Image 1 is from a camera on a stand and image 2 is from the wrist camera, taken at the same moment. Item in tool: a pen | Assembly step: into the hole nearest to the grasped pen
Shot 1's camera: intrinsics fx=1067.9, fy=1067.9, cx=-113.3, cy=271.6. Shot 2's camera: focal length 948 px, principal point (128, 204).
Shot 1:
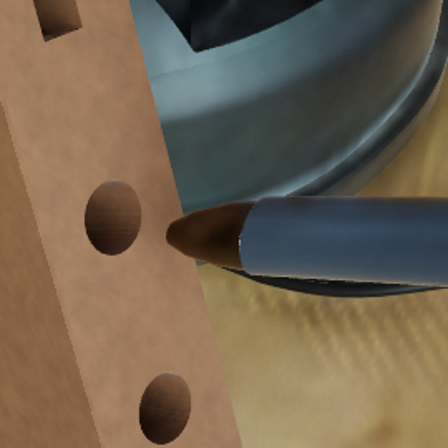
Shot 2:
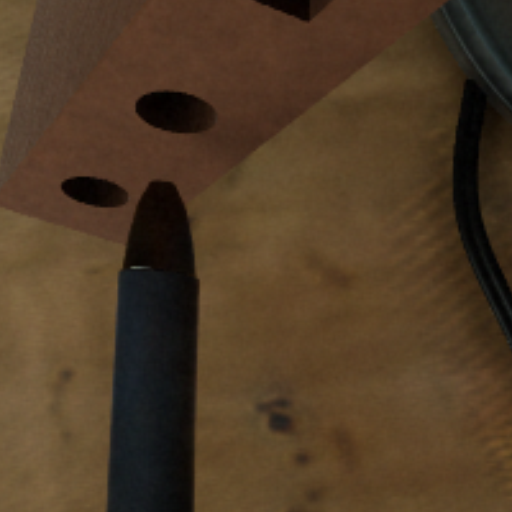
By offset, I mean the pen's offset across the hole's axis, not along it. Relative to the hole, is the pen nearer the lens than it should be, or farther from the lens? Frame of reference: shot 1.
Farther
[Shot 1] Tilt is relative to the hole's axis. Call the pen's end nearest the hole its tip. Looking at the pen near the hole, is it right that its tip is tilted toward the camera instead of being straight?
Yes
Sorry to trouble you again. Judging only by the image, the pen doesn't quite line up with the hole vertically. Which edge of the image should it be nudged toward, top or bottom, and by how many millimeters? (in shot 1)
Top, 2.2 mm
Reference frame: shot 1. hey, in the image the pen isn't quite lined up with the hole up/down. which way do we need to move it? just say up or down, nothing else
up
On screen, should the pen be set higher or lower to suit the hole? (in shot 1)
higher
